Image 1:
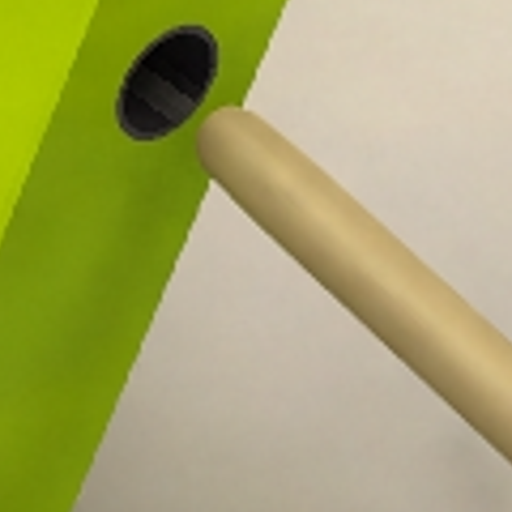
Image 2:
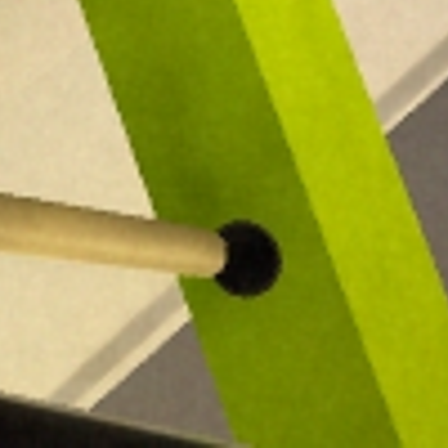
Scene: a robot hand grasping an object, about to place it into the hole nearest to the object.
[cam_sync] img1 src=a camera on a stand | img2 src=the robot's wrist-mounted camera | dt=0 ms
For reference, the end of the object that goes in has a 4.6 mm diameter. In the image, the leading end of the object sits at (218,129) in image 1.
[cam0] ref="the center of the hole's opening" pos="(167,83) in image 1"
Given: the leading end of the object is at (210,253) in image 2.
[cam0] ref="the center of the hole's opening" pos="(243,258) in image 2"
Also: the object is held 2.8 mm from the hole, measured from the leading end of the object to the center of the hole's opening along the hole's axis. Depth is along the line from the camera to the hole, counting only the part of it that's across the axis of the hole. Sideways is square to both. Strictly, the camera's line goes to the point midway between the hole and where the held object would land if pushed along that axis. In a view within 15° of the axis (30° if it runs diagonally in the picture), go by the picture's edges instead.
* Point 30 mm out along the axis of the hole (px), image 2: (131,276)
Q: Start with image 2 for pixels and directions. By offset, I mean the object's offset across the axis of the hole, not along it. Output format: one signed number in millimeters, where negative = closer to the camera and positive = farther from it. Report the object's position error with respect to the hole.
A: 2.1
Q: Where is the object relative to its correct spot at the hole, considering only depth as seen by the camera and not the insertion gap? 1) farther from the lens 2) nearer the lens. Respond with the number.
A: 1
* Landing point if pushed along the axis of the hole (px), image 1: (183,104)
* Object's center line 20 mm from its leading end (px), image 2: (129,241)
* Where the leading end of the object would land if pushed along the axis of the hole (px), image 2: (219,251)
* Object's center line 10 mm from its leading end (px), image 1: (333,237)
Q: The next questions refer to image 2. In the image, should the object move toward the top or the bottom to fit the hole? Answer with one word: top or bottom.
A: bottom
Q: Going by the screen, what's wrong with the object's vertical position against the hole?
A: It's high
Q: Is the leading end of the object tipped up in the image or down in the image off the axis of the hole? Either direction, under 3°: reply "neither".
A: Down
